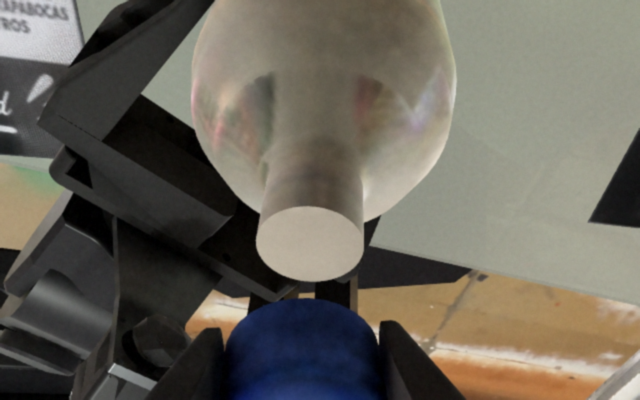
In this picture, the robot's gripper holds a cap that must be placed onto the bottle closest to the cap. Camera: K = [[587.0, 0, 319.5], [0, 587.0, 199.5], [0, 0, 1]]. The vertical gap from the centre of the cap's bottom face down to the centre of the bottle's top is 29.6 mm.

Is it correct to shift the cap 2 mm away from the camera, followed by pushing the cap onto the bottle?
Not yet. Tilt the cap's rear end 4 deg left and 11 deg away from the camera, pivoting on its leading end. Then make that move, and guide it straight on.
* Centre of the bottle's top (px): (309, 246)
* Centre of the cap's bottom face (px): (302, 357)
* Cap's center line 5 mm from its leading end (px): (302, 378)
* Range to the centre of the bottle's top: 13.1 cm
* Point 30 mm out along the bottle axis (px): (299, 363)
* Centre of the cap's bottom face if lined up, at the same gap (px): (299, 362)
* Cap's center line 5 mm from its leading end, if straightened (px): (300, 381)
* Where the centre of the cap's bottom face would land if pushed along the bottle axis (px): (312, 241)
